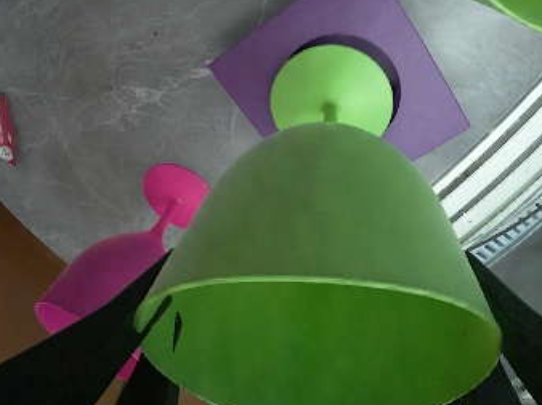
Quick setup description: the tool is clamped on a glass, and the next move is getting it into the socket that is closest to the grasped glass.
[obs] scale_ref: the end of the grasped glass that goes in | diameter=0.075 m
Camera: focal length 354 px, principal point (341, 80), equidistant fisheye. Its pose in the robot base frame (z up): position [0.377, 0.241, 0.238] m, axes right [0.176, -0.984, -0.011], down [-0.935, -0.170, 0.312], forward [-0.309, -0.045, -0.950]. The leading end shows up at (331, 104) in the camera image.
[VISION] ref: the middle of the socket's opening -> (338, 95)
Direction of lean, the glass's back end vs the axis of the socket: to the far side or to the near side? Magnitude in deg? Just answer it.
0°
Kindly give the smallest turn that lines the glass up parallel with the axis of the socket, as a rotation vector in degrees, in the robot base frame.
[-1, 0, 0]
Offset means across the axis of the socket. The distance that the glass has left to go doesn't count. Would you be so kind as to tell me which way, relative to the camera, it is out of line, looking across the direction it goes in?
Away from the camera
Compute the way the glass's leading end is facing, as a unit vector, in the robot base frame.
[0.00, 0.01, -1.00]
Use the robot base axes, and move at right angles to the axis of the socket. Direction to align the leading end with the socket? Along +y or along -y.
-y
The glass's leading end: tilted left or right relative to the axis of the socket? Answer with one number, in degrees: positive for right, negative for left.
-1
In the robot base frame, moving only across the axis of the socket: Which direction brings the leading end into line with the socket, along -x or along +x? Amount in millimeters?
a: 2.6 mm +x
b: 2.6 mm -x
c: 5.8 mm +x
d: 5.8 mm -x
c
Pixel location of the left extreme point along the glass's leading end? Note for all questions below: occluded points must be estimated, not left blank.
(270, 99)
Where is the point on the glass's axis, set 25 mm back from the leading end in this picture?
(330, 121)
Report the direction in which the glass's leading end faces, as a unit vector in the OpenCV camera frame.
[0.00, -0.32, 0.95]
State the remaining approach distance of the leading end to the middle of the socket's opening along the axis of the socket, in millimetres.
Can't tell exactly from this far: about 0 to 7 mm. A closer look would settle it.
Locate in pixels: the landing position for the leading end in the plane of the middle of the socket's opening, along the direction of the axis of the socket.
(331, 103)
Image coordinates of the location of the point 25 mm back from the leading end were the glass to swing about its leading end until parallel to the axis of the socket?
(329, 121)
